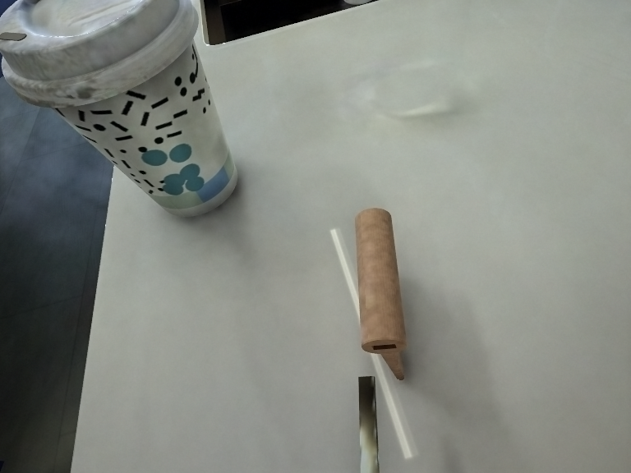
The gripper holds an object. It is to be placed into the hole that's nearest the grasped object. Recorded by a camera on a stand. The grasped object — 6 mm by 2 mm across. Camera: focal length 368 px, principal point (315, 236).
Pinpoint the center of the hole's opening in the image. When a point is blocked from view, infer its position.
(384, 347)
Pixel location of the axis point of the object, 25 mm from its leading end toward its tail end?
(369, 453)
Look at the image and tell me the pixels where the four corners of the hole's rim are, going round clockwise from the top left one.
(371, 346), (395, 344), (396, 348), (373, 350)
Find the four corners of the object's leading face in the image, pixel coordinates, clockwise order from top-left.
(358, 376), (374, 375), (375, 377), (359, 378)
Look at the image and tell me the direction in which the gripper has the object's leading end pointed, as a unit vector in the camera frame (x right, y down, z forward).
[0.05, -0.80, 0.60]
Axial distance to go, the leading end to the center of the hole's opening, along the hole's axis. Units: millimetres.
8.9 mm
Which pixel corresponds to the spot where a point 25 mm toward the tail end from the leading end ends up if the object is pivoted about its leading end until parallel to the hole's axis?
(371, 454)
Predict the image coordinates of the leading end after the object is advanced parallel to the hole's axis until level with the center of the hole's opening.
(365, 353)
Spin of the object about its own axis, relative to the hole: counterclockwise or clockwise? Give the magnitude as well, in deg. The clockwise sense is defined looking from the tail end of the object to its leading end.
Can't tell exactly from this view: somewhere between 7° clockwise and 22° counterclockwise. I'd look again from closer, or from another side.
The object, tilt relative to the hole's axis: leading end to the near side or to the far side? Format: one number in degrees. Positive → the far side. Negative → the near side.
+2
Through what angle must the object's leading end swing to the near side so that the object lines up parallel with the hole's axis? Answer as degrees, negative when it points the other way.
+2
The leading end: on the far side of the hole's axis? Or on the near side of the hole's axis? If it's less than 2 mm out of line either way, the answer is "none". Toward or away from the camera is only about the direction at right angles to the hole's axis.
far side
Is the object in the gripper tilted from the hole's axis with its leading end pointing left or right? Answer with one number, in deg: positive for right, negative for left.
+1
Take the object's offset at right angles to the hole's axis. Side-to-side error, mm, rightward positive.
-7.3 mm
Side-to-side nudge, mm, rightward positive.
7.3 mm
